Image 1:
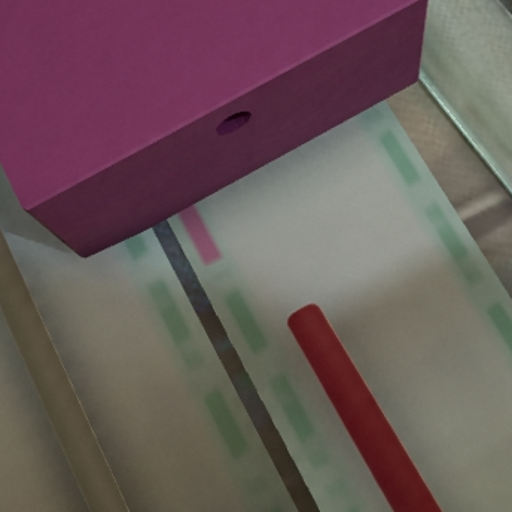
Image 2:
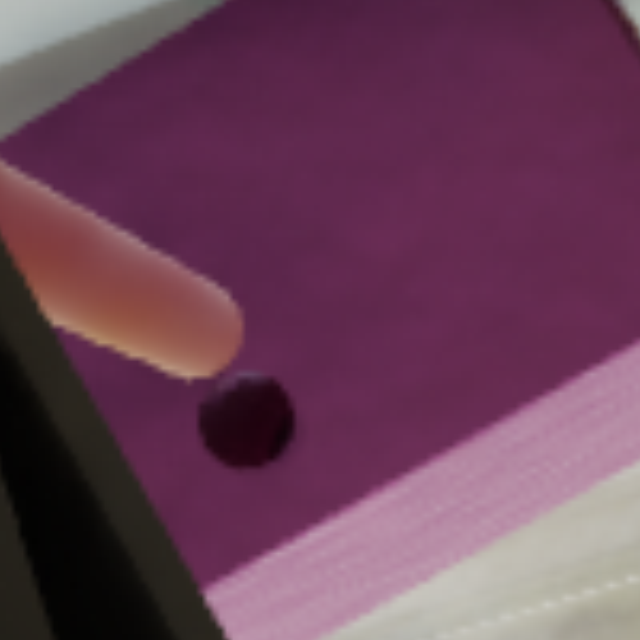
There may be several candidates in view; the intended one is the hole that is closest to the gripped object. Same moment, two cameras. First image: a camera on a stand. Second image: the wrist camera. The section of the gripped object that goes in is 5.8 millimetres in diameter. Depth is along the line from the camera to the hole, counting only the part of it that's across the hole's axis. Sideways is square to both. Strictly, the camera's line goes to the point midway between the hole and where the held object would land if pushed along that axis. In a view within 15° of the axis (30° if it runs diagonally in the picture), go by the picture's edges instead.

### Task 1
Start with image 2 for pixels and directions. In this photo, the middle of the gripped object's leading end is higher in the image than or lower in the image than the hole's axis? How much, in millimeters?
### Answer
Higher, 3.6 mm
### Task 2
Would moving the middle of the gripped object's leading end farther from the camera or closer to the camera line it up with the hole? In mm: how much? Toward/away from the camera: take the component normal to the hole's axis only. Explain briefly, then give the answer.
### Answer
Image 2: leading end at (199, 332), hole at (246, 420)
Image 1: leading end at (300, 311), hole at (233, 123)
Let g be the gap along the axis, d the offset away from image 2's camera, and s the offset downward in image 2
s ≈ -3.6 mm
In image 2 it looks 4.3 mm out along the axis: 0.27 g + 0.96 d + 0.03 s = 4.3
In image 1 it looks 28.8 mm out along the axis: 0.93 g + 0.32 d - 0.19 s = 28.8
Solving: g = 31.7 mm, d = -4.3 mm
Answer: Farther, 4.3 mm
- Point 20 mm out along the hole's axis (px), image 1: (294, 228)
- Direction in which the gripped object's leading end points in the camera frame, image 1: [-0.50, -0.81, 0.29]
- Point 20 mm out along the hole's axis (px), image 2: (163, 383)
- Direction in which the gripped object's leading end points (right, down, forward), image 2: [0.38, 0.15, 0.91]
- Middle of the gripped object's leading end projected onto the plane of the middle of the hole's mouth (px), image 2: (328, 398)
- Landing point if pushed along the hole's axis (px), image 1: (201, 136)
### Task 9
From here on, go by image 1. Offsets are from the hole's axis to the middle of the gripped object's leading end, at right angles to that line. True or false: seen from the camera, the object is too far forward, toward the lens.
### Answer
True
